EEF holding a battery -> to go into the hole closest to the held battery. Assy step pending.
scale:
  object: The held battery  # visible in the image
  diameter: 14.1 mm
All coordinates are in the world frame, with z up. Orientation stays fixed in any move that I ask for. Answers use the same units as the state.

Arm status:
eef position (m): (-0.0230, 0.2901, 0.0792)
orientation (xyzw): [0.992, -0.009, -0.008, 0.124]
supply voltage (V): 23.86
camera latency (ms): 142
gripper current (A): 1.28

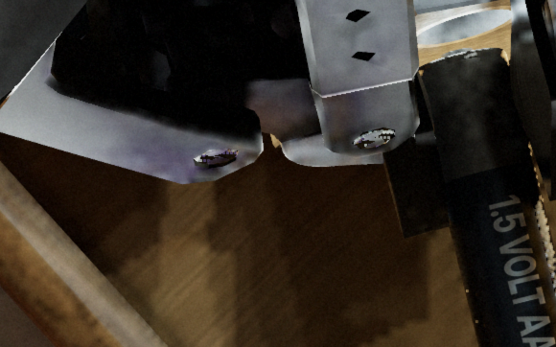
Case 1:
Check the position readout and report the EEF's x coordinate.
-0.0230
